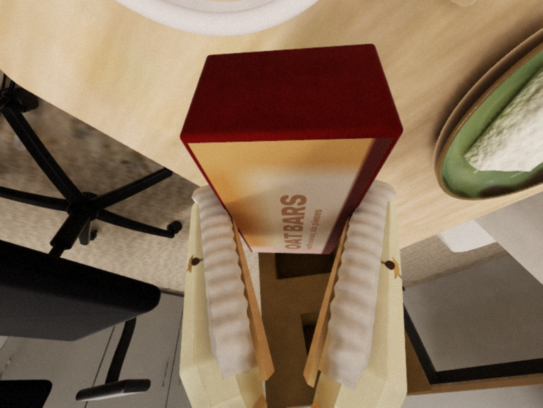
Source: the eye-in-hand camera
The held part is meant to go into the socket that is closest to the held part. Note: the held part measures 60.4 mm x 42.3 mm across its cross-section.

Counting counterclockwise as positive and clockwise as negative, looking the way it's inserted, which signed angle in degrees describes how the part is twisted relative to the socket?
-9.2°
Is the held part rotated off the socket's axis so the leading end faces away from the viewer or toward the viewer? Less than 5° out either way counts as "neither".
away
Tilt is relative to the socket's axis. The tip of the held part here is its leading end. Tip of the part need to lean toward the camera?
Yes
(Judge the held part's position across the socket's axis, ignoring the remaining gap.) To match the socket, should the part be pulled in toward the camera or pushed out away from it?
Pulled in
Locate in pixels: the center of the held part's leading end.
(290, 227)
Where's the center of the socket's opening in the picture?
(307, 251)
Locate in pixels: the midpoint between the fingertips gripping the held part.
(289, 192)
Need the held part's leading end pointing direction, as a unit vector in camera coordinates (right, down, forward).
[0.09, 0.47, 0.88]
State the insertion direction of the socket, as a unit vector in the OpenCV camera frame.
[0.11, 0.66, 0.74]
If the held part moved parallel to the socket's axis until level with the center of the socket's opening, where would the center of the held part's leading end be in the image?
(291, 247)
